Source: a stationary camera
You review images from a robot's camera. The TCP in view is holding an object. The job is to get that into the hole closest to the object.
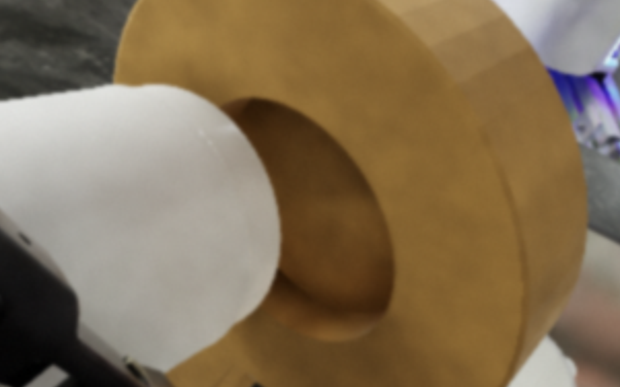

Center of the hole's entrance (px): [285, 226]
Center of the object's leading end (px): [184, 208]
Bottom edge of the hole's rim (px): [351, 339]
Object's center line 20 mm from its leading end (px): [125, 230]
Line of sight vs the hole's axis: 53°
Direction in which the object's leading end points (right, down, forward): [0.44, -0.27, 0.85]
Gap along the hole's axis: 9.4 mm
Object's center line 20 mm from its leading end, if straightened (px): [121, 241]
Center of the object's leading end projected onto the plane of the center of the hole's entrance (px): [211, 195]
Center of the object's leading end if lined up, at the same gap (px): [259, 242]

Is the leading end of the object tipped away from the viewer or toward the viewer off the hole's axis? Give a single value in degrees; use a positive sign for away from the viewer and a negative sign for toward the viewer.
11

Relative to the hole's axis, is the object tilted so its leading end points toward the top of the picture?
No

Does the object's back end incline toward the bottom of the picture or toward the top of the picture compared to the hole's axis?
Up

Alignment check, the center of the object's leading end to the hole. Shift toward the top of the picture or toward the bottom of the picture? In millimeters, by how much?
17.2 mm down

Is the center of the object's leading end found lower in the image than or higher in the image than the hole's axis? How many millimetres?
17.2 mm higher

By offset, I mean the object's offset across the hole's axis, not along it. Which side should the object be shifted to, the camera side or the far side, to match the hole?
The camera side, 22.1 mm.
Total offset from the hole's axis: 28.0 mm
